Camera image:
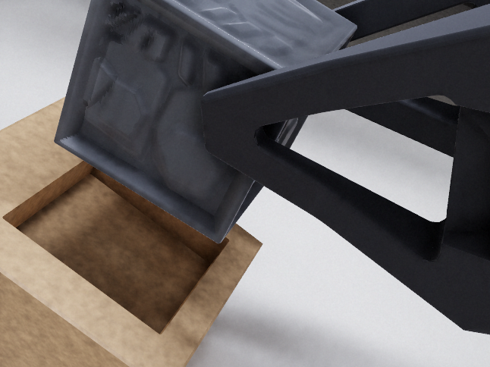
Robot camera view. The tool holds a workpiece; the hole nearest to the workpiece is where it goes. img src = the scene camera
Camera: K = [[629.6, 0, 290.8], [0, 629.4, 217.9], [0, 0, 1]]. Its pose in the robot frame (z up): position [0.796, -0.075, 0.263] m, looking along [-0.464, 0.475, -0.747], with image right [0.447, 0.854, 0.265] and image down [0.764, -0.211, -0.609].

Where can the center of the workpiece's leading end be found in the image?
[180, 153]
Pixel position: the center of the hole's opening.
[130, 230]
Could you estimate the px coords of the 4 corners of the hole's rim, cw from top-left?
[1, 217], [105, 145], [230, 240], [160, 335]
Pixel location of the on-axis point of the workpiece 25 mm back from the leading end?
[208, 87]
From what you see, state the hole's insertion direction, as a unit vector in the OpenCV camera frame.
[-0.55, 0.64, 0.53]
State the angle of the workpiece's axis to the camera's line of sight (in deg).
55
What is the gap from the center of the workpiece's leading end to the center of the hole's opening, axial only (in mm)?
35
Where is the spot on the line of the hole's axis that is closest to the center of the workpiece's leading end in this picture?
[177, 157]
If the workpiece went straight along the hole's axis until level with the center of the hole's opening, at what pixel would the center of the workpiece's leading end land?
[133, 225]
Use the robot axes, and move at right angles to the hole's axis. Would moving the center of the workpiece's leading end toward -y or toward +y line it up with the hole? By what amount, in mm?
2 mm -y
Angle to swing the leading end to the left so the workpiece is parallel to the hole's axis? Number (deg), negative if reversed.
8
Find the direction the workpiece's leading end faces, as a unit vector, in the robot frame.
[0.07, -0.23, -0.97]
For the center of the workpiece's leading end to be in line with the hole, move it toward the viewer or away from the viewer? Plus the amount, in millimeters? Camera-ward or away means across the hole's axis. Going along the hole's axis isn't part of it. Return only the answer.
3 mm toward
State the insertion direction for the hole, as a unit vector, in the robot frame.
[0.00, -0.35, -0.94]
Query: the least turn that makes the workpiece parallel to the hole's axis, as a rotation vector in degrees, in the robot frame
[-7, 4, -1]
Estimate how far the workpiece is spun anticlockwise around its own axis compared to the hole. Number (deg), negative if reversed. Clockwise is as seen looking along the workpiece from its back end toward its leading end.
-1
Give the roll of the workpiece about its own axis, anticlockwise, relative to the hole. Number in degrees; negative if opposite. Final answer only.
-1
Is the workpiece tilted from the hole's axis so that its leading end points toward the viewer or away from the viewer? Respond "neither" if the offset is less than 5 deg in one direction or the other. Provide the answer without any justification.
neither
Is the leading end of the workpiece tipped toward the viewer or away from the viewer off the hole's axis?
away
